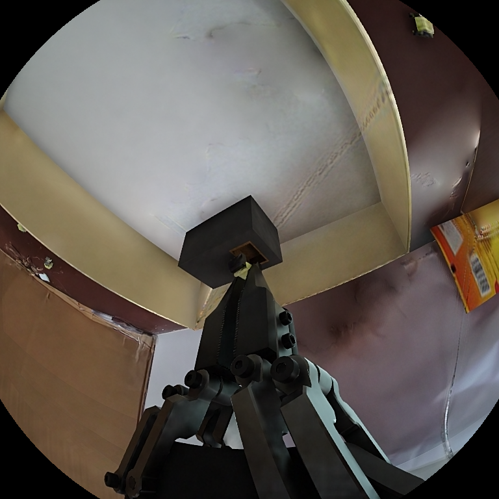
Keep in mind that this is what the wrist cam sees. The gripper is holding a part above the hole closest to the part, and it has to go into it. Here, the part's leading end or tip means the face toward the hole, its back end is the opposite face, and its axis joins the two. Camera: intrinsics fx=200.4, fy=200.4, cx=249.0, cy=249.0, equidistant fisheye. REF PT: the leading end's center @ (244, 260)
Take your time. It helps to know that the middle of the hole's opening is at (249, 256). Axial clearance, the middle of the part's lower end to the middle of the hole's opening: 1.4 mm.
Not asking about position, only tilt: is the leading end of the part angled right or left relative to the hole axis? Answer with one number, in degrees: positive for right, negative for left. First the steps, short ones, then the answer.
Leading end at (244, 260)
10 mm back along its center line: (247, 275)
If it were straight, that would be at (244, 275)
The difference has a component of 2.5 px right
At about 1.87 px/mm, that's 2.5 / 1.87 = 1.3 mm
Its back end leans asin(1.3 / 10) = 7° that way, so its leading end points left
Final answer: -7
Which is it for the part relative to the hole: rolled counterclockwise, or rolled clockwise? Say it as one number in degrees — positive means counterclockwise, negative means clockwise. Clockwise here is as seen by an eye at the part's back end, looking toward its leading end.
8
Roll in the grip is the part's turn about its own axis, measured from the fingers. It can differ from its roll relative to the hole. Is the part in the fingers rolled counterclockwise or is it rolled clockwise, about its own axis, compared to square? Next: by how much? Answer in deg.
counterclockwise, 5°
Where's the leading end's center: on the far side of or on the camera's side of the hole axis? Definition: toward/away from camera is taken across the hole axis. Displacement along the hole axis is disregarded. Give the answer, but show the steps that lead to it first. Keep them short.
Leading end at (244, 260), hole at (249, 256)
Gap along the axis ≈ 1.4 mm
Pushed straight in, it lands at (244, 259)
Its miss has a component of 2.8 px away from the camera
Scale that way ≈ 1.12 px/mm
Offset = 2.8 / 1.12 = 2.5 mm
Final answer: far side
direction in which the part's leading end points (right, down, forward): [-0.16, -0.75, 0.64]
